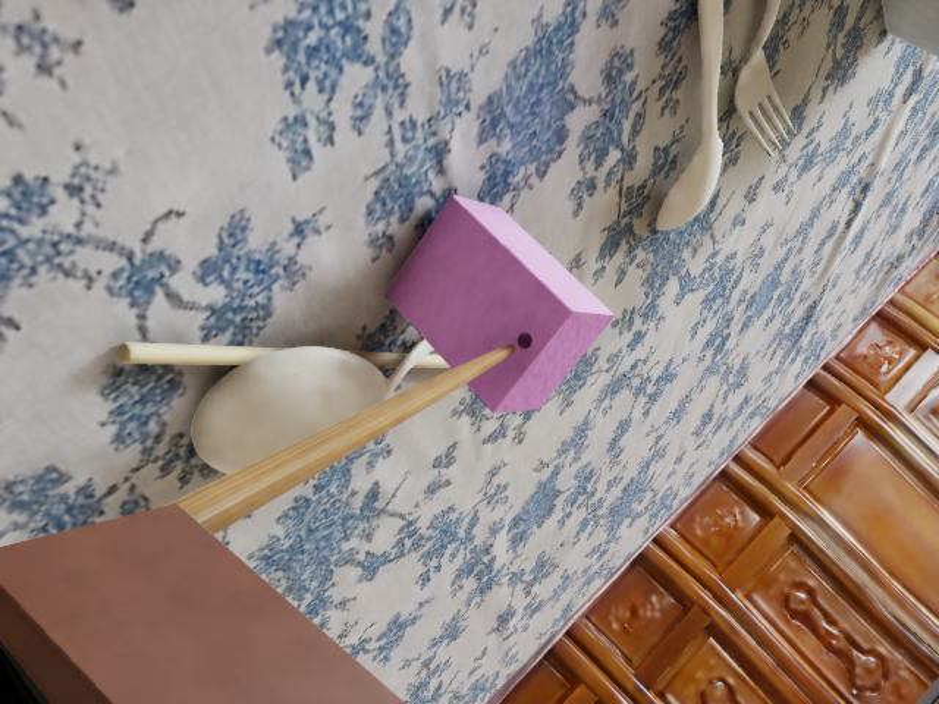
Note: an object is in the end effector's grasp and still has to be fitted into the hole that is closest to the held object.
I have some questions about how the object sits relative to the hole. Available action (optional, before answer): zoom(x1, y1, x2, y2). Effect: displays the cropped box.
zoom(440, 270, 590, 420)
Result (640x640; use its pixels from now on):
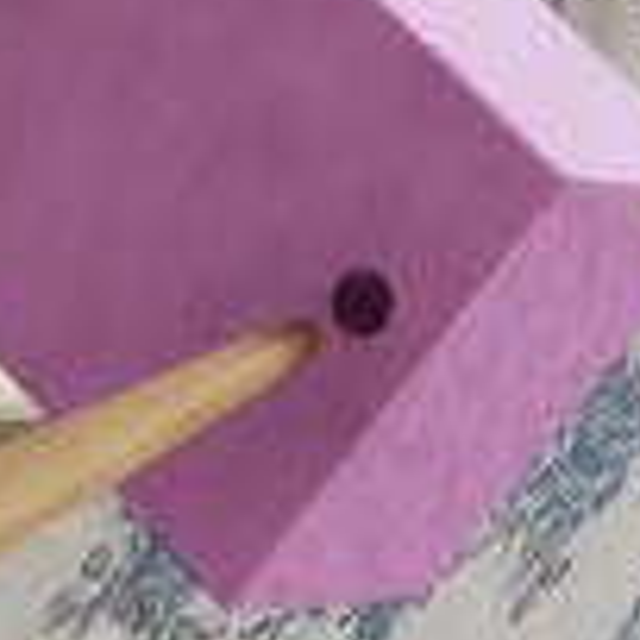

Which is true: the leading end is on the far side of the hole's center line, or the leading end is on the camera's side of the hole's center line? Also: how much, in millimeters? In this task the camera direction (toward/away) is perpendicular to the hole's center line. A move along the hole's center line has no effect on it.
3.7 mm to the far side

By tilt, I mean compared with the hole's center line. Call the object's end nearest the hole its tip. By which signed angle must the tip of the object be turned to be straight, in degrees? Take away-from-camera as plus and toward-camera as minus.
-14°

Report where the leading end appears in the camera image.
[306, 335]

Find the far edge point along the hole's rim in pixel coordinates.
[331, 302]

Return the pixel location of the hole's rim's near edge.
[393, 304]

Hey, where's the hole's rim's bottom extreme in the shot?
[360, 339]

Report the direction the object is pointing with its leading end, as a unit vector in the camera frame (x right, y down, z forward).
[0.32, -0.15, 0.94]

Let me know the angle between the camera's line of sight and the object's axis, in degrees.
18

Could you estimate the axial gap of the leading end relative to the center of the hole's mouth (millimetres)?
1.5

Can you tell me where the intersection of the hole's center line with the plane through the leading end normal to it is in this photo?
[352, 303]

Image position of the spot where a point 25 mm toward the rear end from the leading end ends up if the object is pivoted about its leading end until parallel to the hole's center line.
[120, 330]

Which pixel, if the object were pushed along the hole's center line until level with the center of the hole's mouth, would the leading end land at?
[316, 335]

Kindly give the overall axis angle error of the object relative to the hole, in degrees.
17
